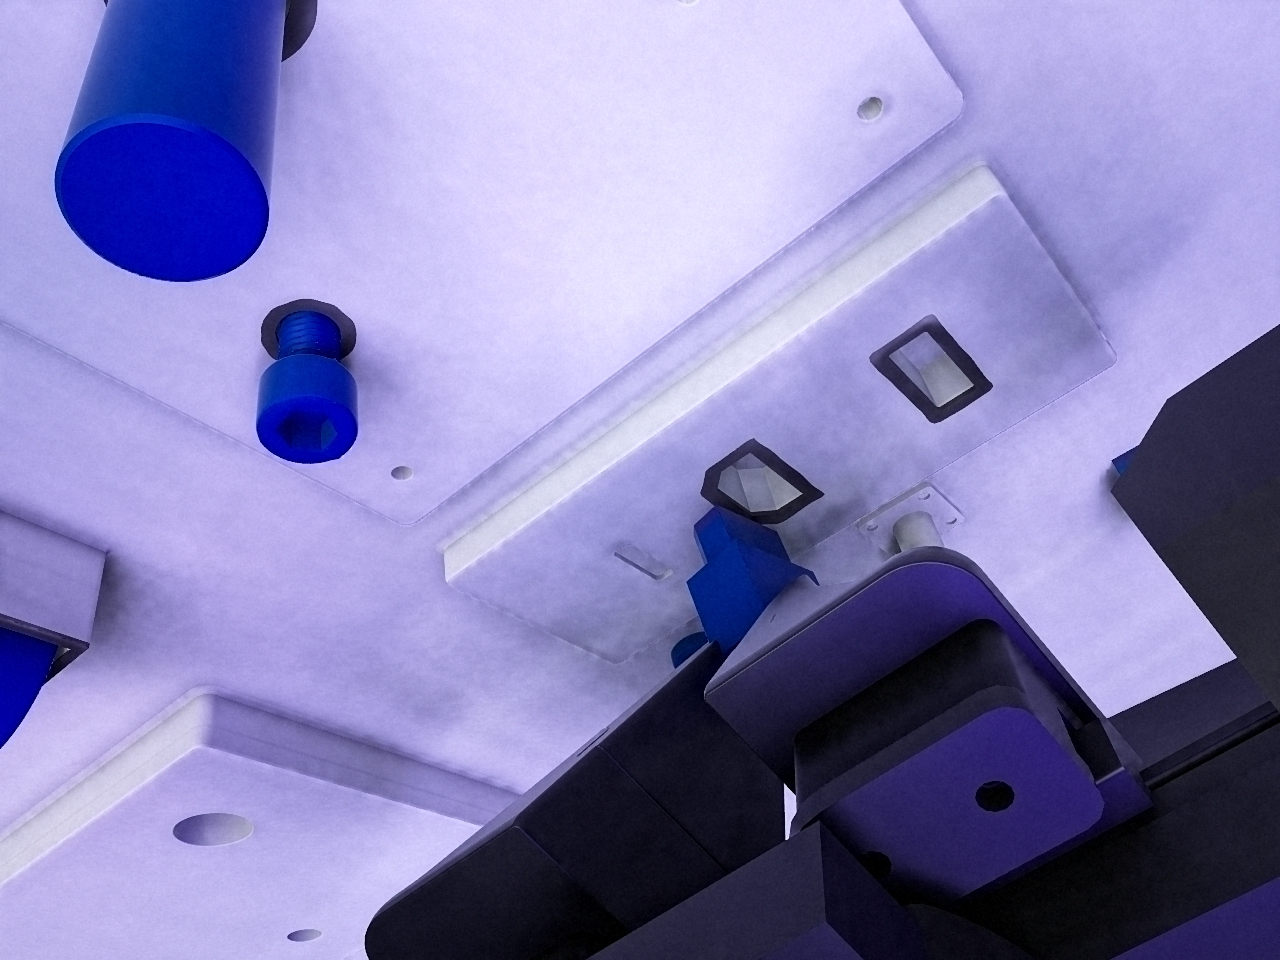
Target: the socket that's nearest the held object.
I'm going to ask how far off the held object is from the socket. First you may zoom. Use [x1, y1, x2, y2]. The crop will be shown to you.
[560, 400, 860, 700]
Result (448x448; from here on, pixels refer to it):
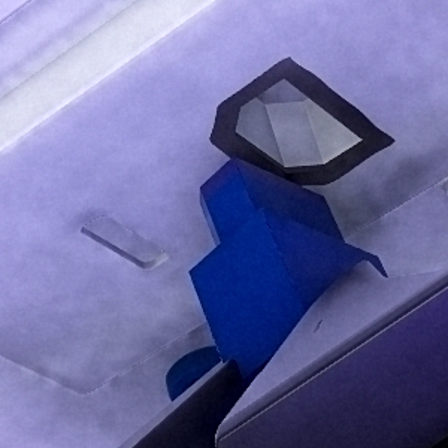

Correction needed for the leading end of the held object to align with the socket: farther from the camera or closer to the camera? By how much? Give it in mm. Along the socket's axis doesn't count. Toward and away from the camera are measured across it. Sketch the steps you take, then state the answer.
Leading end at (257, 197), socket at (295, 133)
Gap along the axis ≈ 6.1 mm
Pushed straight in, it lands at (245, 158)
Its miss has a component of 9.6 px farther from the camera
Scale that way ≈ 5.05 px/mm
Offset = 9.6 / 5.05 = 1.9 mm
Final answer: 1.9 mm closer

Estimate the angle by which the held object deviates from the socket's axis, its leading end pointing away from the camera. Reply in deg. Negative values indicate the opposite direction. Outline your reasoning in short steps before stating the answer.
If it were straight, the held object would be seen about 54° from end-on
It's seen about 53° from end-on
Its rear end leans 54 - 53 = 1° closer to the camera, so its leading end points farther from the camera
Final answer: 1

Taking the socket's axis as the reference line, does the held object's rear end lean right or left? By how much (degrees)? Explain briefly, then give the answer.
Leading end at (257, 197)
10 mm back along its center line: (284, 261)
If it were straight, that would be at (277, 264)
The difference has a component of 7.8 px right
At about 8.66 px/mm, that's 7.8 / 8.66 = 0.9 mm
Its rear end leans asin(0.9 / 10) = 5° that way, so its leading end points left
Final answer: 5° right

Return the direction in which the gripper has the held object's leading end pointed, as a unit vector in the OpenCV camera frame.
[-0.26, -0.71, 0.66]

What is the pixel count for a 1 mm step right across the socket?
8.3

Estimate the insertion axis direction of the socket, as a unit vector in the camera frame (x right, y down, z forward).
[-0.18, -0.74, 0.65]
